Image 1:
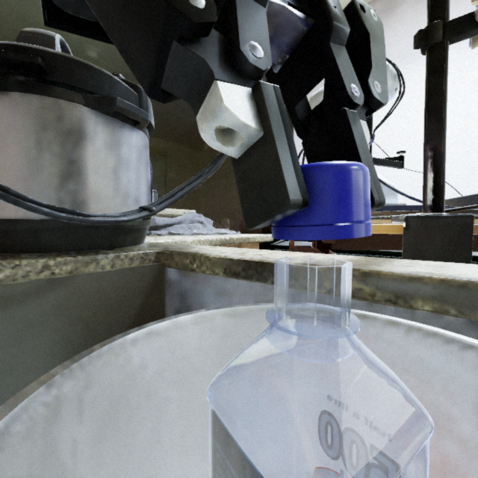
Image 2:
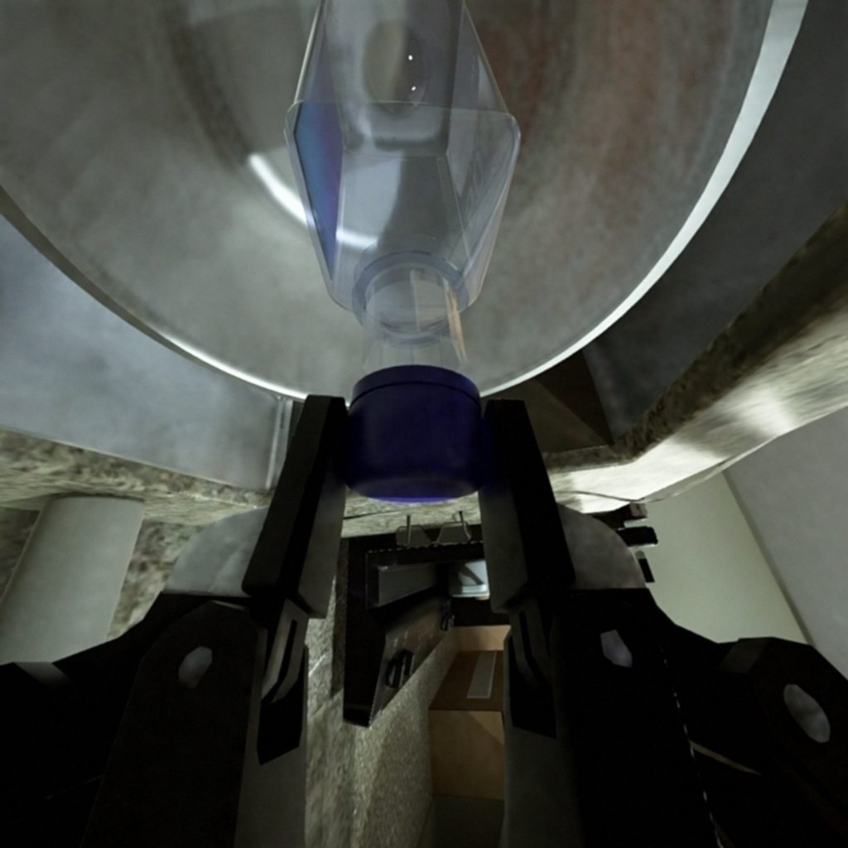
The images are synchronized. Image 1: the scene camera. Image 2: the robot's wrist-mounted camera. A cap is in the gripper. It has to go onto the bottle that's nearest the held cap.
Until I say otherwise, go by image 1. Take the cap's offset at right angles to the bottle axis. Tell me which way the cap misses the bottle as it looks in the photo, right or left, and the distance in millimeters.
Right, 2.1 millimeters
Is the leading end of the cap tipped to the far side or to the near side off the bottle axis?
far side
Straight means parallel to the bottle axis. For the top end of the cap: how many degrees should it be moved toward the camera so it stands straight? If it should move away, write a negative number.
-2°
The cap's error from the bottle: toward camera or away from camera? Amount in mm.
Toward camera, 2.2 mm.
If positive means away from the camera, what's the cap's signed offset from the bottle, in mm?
-2.2 mm
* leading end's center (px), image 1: (318, 235)
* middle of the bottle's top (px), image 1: (312, 260)
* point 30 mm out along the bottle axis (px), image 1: (313, 174)
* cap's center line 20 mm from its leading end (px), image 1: (317, 175)
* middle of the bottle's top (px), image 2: (415, 366)
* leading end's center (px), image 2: (415, 403)
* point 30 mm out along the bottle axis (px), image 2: (423, 484)
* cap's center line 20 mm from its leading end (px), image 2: (415, 483)
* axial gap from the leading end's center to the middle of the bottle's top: 0.89 cm
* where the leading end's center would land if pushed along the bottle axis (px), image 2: (413, 373)
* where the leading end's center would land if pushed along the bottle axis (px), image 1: (318, 261)
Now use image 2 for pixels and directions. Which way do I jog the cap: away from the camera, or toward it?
toward
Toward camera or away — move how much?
3.0 mm toward the camera.
